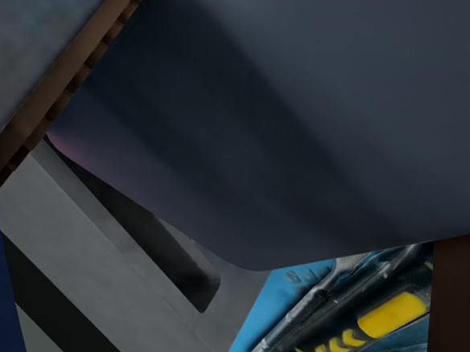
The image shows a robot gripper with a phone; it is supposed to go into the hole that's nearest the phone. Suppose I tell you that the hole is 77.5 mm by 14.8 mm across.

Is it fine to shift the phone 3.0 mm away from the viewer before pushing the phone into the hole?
No. That move goes the wrong way. Tilt the phone's back end 4° toward the bottom of the picture and 11° away from the viewer, pivoting on its leading end. Roll it 12° clockwise, as seen from its back end. Move the phone 3.0 mm toward the viewer. Then guide it straight in.
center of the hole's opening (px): x=133, y=206
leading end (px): x=155, y=197
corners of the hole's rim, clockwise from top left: x=24, y=118, x=60, y=88, x=224, y=279, x=202, y=315
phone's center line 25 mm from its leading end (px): x=195, y=176
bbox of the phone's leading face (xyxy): [52, 121, 245, 268]
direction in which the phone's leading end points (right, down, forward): [-0.48, 0.27, 0.83]
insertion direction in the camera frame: [-0.65, 0.26, 0.71]
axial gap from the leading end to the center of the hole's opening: 7.1 mm
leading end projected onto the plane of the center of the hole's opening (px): x=141, y=202
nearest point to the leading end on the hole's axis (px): x=147, y=201
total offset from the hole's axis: 3.0 mm
